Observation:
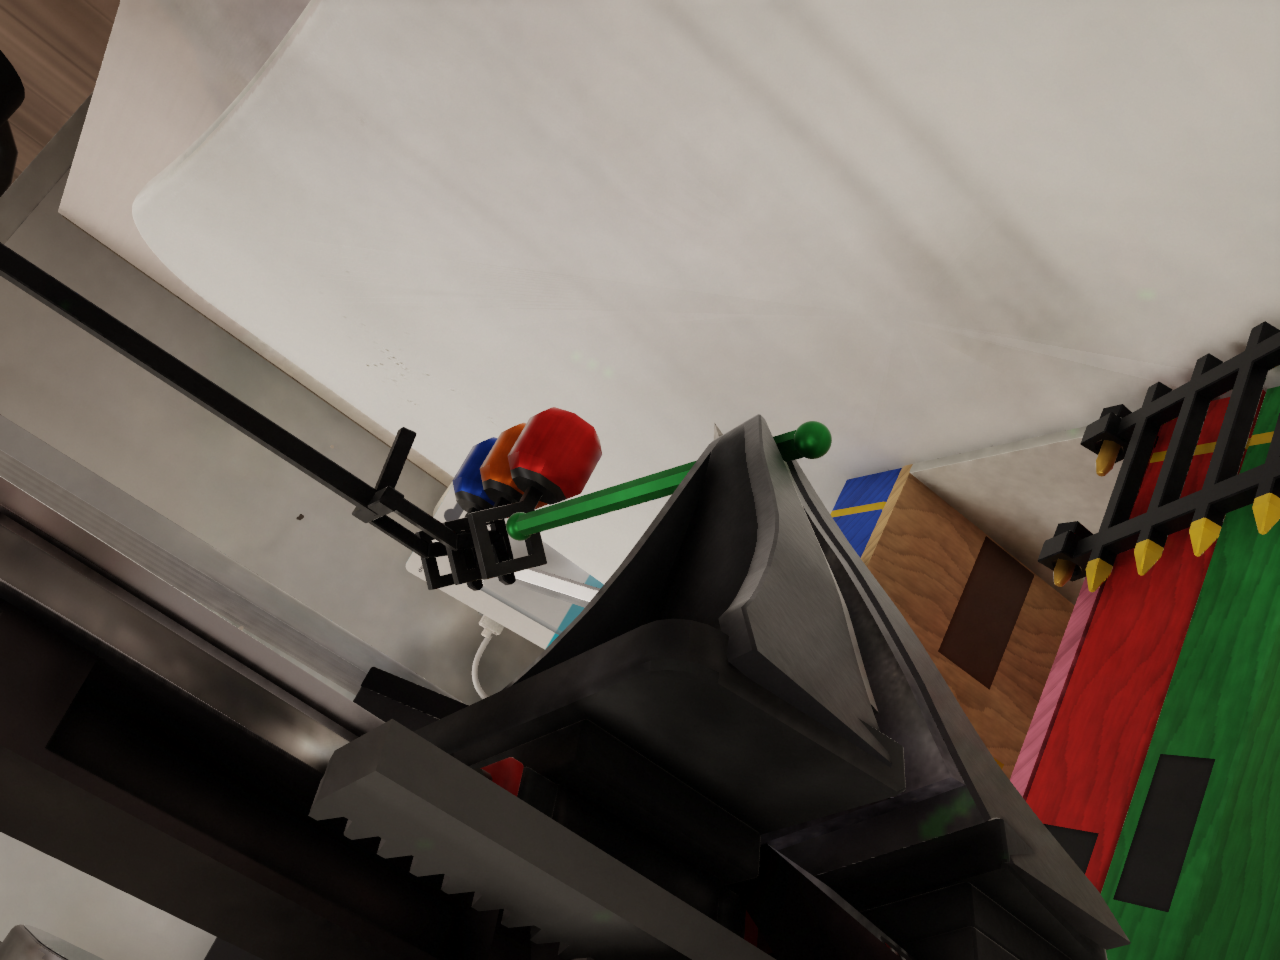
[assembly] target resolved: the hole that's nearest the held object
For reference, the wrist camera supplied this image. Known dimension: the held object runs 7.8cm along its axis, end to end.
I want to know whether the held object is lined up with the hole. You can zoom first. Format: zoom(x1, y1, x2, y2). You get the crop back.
zoom(360, 410, 600, 650)
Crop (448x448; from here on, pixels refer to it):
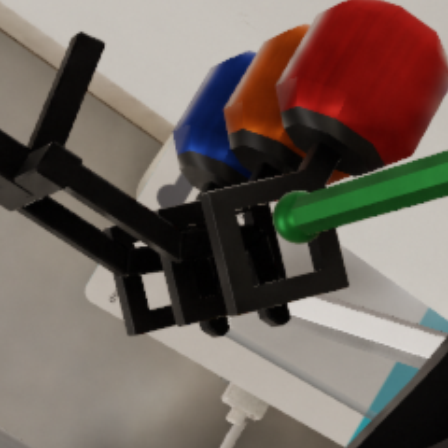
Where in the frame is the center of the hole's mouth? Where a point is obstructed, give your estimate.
[225, 254]
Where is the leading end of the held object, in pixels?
[284, 221]
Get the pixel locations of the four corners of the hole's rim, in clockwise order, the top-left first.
[183, 225], [251, 211], [267, 282], [200, 298]
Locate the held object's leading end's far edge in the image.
[302, 216]
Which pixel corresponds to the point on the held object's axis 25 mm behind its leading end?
[435, 176]
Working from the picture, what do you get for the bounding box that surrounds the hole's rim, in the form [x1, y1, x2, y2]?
[183, 211, 267, 298]
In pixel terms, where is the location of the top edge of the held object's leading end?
[277, 198]
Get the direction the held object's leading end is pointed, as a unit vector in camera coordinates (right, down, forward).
[-0.65, 0.20, 0.74]
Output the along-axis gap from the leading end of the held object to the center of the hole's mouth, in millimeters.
31.7 mm
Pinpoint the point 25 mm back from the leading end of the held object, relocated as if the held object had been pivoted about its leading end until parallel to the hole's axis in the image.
[384, 192]
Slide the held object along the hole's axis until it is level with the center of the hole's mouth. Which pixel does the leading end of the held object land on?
[182, 251]
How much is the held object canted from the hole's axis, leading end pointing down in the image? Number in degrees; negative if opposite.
0
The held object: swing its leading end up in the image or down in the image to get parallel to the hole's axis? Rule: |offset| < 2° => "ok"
ok
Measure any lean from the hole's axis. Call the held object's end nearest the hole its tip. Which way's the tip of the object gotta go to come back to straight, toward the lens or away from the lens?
Away
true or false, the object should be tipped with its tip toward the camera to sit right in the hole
false
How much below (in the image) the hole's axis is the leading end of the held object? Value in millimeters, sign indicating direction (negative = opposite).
-1.7
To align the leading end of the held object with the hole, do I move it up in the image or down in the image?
Down
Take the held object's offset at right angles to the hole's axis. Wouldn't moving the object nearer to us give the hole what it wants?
No
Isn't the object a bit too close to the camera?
Yes
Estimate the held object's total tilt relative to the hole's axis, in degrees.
13°
